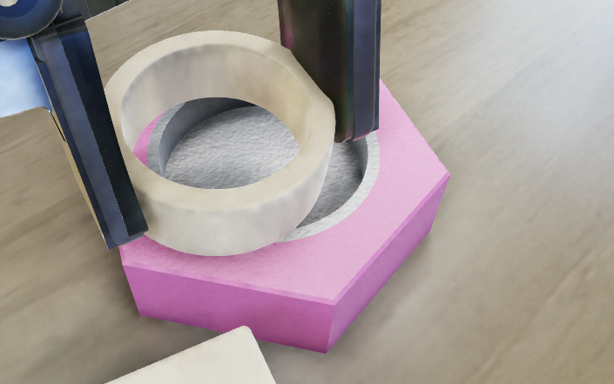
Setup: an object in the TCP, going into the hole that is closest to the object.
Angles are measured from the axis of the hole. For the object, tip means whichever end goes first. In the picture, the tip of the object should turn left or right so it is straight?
right
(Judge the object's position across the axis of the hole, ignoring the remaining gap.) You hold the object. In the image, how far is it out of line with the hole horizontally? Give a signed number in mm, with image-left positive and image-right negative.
+9 mm
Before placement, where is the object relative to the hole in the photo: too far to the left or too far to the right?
It's too far to the left.
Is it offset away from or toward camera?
Toward
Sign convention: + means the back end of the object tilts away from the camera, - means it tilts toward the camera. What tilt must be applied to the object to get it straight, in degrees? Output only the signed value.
+5.1
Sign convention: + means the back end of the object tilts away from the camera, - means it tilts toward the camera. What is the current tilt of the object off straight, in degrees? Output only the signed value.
-5.1
